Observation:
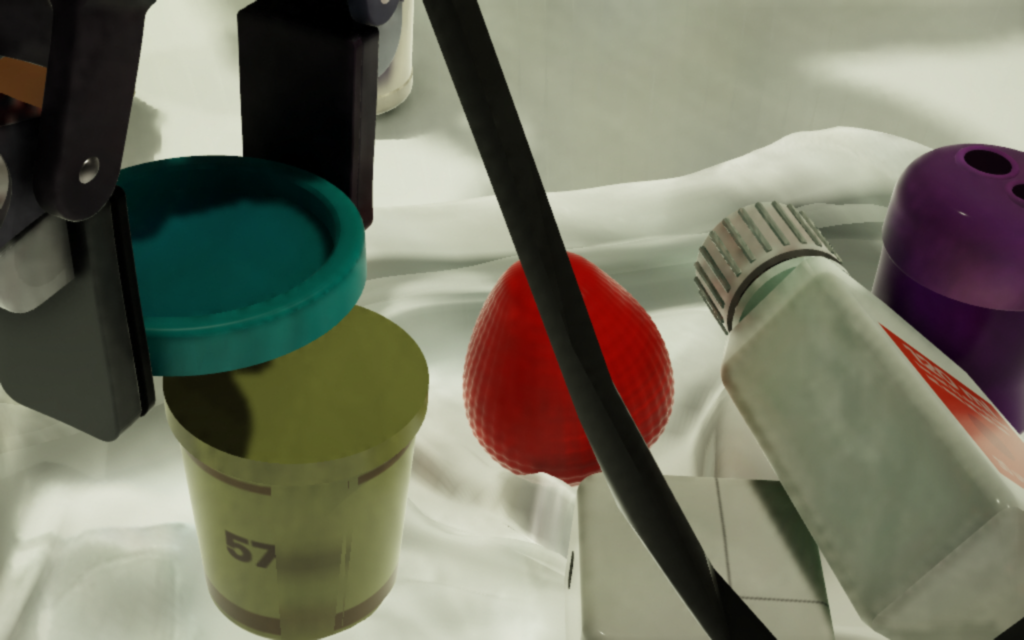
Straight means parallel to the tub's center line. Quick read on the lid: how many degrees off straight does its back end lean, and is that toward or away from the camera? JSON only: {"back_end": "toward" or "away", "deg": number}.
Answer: {"back_end": "away", "deg": 2}

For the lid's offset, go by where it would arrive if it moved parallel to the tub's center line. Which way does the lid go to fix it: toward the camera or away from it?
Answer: Away from the camera, 13.4 mm.

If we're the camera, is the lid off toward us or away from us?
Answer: toward us

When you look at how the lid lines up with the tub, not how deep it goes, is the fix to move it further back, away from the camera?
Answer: Yes

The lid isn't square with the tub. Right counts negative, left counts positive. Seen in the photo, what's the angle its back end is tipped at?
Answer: 3°

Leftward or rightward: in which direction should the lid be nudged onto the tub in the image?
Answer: Rightward

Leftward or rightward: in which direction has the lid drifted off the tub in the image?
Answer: Leftward
